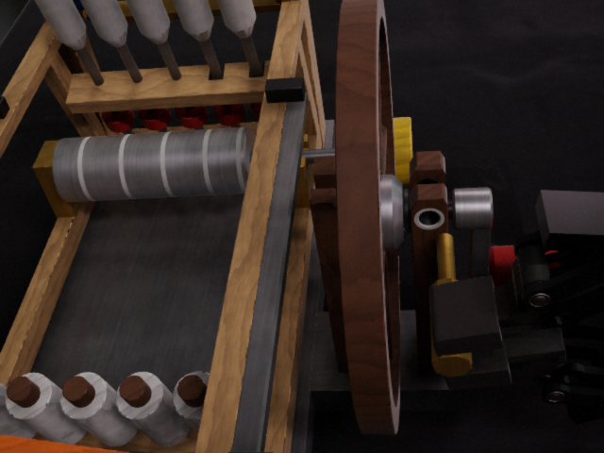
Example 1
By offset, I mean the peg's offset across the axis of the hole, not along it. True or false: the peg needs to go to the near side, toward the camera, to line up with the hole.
True

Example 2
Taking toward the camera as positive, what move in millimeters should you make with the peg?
6 mm

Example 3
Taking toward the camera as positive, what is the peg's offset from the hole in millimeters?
-6 mm

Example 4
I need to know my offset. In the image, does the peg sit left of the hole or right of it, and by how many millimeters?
Right of it, 4 mm

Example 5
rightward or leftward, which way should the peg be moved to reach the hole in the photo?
leftward
